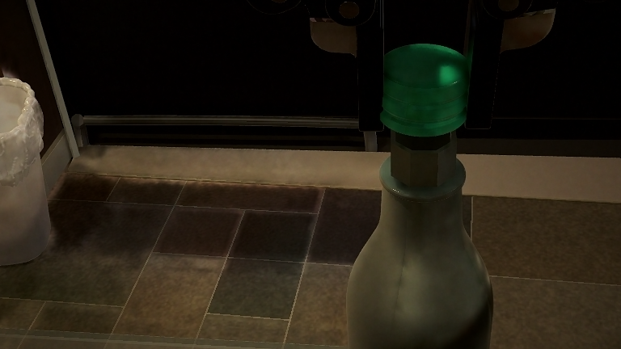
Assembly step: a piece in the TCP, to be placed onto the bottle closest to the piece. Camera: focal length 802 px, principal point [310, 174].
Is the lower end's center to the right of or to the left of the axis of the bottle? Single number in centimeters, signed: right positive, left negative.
-0.06
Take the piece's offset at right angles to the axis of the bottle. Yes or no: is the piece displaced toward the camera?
Yes
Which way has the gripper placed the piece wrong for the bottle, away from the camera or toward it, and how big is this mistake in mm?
Toward the camera, 1.7 mm.
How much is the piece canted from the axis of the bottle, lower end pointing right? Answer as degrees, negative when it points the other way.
-1
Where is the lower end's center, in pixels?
[421, 112]
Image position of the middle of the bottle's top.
[423, 134]
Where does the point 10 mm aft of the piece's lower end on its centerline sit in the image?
[423, 81]
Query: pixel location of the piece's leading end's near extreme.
[421, 137]
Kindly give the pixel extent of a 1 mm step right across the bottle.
3.5
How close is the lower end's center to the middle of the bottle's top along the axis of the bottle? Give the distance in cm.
0.88 cm
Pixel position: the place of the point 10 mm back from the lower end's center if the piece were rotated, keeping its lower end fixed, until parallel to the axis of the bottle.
[422, 81]
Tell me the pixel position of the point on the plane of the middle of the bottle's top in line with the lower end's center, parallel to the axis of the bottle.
[421, 138]
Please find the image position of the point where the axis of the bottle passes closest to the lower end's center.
[423, 109]
